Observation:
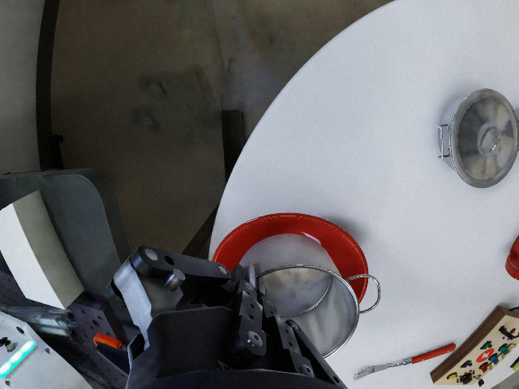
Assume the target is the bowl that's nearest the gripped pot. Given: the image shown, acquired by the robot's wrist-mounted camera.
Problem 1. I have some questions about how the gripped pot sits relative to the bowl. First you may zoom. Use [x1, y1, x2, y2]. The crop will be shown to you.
[110, 70, 410, 370]
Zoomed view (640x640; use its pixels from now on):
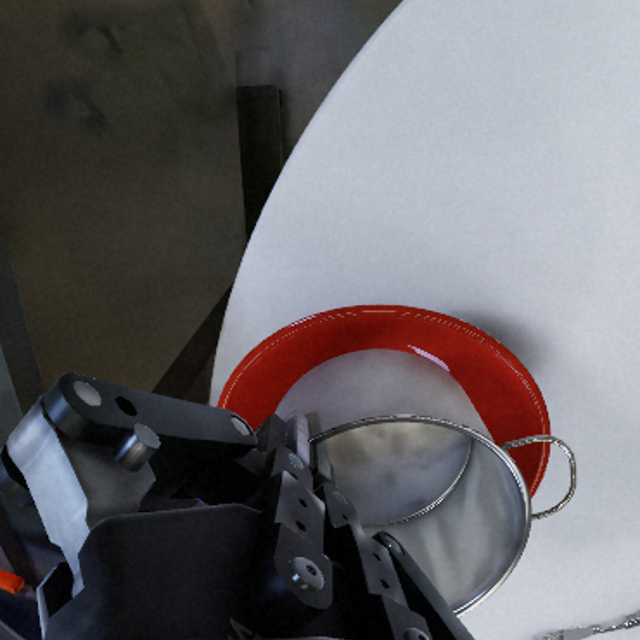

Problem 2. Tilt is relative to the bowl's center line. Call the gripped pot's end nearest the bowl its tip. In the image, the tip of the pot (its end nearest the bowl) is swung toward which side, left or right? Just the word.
left

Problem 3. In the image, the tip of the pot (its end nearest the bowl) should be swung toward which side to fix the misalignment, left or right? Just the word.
right

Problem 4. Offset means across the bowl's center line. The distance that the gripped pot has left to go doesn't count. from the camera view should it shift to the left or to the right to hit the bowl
to the right

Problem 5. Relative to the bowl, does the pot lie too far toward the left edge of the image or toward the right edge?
It lies too far toward the left edge.

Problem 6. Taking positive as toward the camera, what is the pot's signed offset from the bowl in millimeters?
+21.4 mm

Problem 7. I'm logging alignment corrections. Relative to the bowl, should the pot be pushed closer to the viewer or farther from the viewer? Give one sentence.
It should be pushed farther from the viewer.

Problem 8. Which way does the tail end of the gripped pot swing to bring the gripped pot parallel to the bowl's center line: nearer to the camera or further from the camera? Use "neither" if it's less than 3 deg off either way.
further

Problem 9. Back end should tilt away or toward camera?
away
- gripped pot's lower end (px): (374, 445)
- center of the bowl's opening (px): (380, 462)
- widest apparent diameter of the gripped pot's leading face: 206 px
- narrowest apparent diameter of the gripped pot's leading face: 177 px
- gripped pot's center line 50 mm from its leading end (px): (385, 512)
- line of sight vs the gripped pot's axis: 29 deg
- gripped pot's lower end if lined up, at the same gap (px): (378, 482)
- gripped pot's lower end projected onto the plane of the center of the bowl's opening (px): (375, 425)
